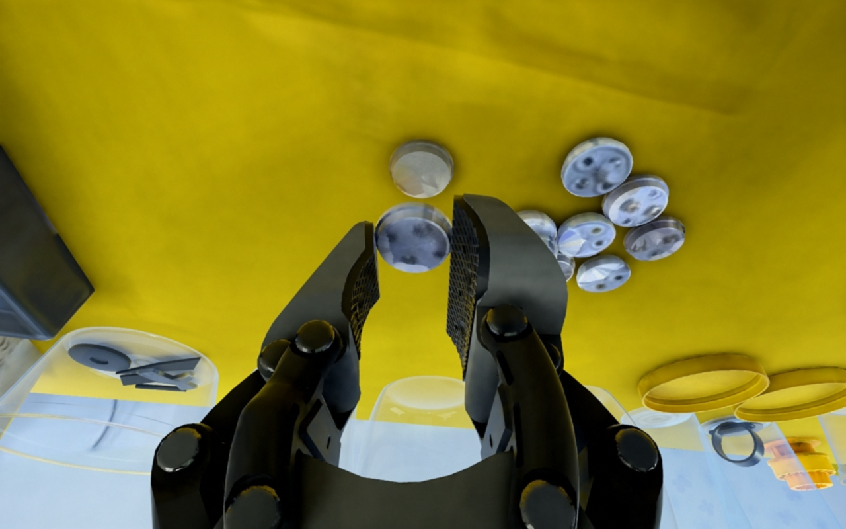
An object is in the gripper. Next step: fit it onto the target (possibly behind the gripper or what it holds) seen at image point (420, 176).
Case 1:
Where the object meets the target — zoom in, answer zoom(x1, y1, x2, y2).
zoom(320, 100, 510, 290)
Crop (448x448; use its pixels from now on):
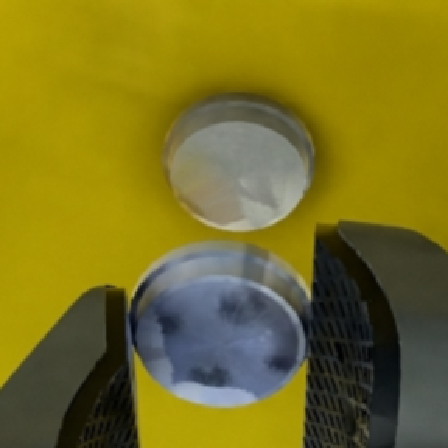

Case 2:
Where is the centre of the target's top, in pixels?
[237, 179]

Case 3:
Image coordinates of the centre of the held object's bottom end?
[222, 315]

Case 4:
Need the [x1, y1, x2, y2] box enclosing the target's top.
[169, 121, 306, 232]

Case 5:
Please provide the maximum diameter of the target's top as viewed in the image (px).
138

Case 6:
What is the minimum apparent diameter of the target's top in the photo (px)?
111

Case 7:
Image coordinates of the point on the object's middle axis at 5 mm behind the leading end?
[221, 338]

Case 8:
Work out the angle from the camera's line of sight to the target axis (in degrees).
38

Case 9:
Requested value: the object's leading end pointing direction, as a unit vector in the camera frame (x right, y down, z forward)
[0.03, -0.67, 0.74]

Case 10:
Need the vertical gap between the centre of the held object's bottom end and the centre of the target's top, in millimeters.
36.1

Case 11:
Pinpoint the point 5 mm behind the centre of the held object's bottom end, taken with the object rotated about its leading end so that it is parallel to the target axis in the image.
[221, 342]

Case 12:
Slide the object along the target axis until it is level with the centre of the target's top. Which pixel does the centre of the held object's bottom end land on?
[229, 156]

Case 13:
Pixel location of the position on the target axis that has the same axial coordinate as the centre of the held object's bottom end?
[232, 338]

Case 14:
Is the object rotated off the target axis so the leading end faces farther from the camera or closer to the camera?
Farther

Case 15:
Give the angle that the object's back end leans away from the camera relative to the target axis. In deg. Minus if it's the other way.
-9

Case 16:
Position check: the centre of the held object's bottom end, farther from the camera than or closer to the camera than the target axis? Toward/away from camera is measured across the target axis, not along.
Closer

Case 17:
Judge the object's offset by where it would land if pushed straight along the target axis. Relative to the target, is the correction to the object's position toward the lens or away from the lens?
Away from the lens
